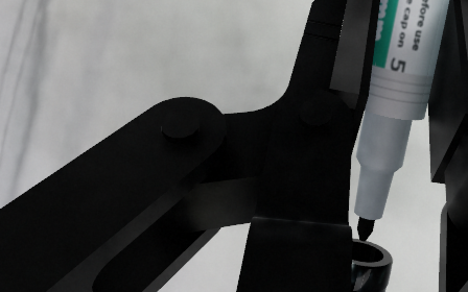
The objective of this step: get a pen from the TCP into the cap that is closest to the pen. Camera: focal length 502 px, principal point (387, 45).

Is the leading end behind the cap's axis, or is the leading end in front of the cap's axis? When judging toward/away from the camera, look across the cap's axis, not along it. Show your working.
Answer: Leading end at (362, 240), cap at (359, 251)
Gap along the axis ≈ 3.3 mm
Pushed straight in, it lands at (359, 254)
Its miss has a component of 2.7 px toward the viewer
Scale that way ≈ 1.64 px/mm
Offset = 2.7 / 1.64 = 1.6 mm
Answer: In front

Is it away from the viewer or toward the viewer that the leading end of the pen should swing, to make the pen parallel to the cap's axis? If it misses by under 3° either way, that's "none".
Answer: Toward
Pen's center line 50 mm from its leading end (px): (405, 31)
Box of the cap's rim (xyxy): [335, 241, 383, 262]
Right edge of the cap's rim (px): (383, 256)
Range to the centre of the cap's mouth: 12.9 cm
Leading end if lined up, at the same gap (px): (362, 237)
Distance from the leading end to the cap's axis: 1.6 mm
